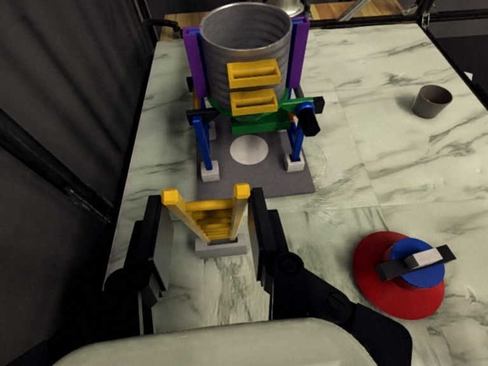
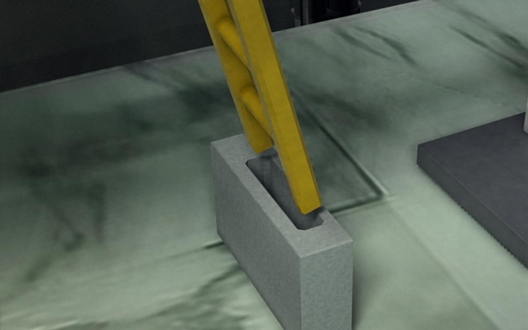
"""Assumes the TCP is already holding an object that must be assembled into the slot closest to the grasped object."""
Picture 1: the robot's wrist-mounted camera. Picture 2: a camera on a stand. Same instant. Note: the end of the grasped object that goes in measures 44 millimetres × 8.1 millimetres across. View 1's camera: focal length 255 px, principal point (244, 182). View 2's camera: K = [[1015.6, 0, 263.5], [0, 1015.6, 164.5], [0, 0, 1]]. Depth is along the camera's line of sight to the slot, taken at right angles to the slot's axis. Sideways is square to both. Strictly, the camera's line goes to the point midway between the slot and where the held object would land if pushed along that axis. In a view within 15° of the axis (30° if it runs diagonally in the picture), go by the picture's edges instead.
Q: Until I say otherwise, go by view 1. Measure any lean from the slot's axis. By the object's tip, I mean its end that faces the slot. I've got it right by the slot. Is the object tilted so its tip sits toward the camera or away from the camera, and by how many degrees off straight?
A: Tip away from the camera, 15.7°
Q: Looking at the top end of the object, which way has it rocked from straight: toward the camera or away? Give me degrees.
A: Toward the camera, 15.7°
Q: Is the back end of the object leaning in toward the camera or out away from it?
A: toward
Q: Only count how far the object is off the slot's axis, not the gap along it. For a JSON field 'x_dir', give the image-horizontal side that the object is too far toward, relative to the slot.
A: left
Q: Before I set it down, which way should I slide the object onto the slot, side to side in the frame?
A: Right
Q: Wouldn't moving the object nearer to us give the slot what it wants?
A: Yes
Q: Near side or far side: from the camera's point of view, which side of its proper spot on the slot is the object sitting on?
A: Far side
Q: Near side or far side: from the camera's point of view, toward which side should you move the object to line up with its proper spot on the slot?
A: Near side
